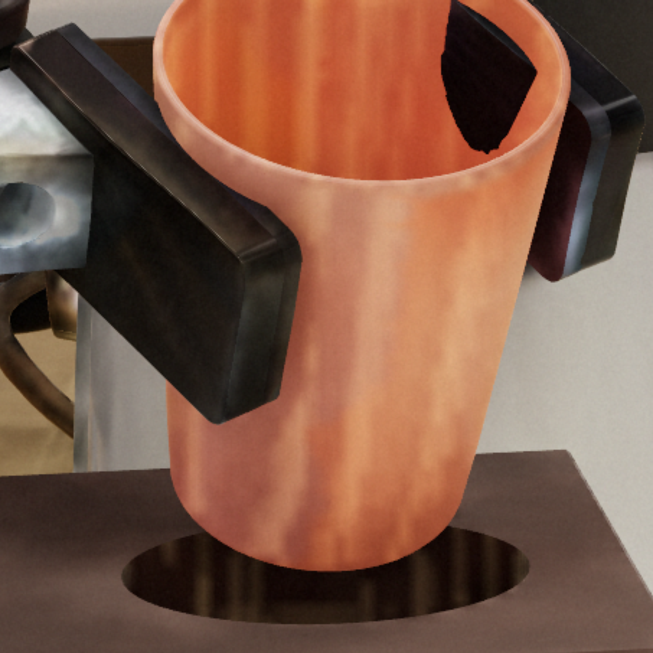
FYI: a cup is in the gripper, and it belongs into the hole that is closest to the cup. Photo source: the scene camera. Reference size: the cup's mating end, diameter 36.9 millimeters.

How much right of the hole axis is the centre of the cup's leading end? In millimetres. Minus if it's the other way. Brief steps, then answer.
Leading end at (315, 484), hole at (326, 569)
Gap along the axis ≈ 8.9 mm
Pushed straight in, it lands at (317, 568)
Its miss has a component of 8.2 px left
Scale that way ≈ 9.83 px/mm
Offset = 8.2 / 9.83 = 0.8 mm
Answer: -0.8
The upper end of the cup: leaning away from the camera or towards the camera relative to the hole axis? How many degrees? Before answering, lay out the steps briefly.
If it were straight, the cup would be seen about 76° from end-on
It's seen about 52° from end-on
Its upper end leans 76 - 52 = 24° towards the camera, so its leading end points away from the camera
Answer: towards, 24°
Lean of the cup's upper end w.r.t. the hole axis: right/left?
right
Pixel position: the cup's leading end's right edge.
(465, 492)
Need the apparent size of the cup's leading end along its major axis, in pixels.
293 px
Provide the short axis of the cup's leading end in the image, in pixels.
186 px
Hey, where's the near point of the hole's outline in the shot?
(327, 624)
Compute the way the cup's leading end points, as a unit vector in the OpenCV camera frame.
[-0.10, 0.75, 0.65]
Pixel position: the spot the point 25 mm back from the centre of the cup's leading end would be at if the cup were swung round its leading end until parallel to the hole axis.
(308, 241)
